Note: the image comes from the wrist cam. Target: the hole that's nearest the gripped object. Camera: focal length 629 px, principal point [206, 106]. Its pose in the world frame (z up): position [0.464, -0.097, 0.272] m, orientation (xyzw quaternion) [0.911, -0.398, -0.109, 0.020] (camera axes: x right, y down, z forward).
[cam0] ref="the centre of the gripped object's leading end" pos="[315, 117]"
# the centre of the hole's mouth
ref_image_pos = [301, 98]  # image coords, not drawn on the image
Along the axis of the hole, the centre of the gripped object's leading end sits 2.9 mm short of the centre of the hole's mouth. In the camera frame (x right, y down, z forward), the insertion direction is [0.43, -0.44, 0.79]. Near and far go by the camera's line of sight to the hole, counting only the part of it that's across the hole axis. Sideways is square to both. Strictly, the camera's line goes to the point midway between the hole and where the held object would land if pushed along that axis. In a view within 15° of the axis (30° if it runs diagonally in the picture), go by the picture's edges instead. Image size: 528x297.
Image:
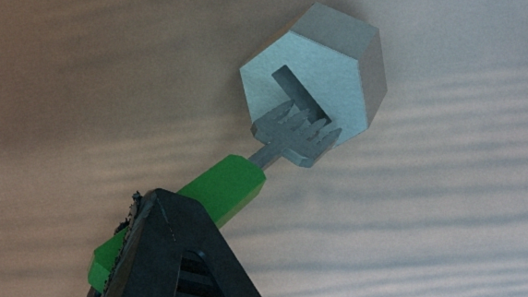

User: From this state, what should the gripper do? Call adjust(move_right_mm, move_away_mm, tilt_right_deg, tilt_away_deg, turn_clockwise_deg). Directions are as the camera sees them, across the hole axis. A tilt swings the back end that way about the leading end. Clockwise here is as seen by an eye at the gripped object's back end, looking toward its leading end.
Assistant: adjust(-7.7, -1.6, 8, 7, 27)
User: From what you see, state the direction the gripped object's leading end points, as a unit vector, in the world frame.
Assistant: [0.34, -0.14, -0.93]
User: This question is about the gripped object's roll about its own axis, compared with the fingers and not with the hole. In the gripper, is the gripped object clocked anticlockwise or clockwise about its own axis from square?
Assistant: anticlockwise
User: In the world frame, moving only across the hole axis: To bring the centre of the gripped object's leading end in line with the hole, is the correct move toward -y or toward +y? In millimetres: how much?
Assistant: +y, 7.8 mm
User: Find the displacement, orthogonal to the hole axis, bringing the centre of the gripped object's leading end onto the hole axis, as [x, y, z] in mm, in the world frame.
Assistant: [0.2, 7.8, 0.3]
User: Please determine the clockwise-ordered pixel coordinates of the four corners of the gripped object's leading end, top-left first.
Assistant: [292, 98], [343, 129], [338, 137], [288, 106]
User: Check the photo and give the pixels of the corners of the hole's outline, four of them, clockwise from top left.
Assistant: [270, 74], [285, 63], [332, 121], [316, 131]
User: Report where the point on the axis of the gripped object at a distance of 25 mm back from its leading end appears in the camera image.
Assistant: [286, 140]
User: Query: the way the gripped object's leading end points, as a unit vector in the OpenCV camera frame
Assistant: [0.49, -0.26, 0.83]
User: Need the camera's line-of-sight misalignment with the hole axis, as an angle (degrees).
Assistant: 32°
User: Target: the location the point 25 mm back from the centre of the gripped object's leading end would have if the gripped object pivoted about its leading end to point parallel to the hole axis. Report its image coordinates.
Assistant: [291, 154]
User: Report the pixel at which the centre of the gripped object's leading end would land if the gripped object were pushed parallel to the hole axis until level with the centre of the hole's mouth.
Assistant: [317, 114]
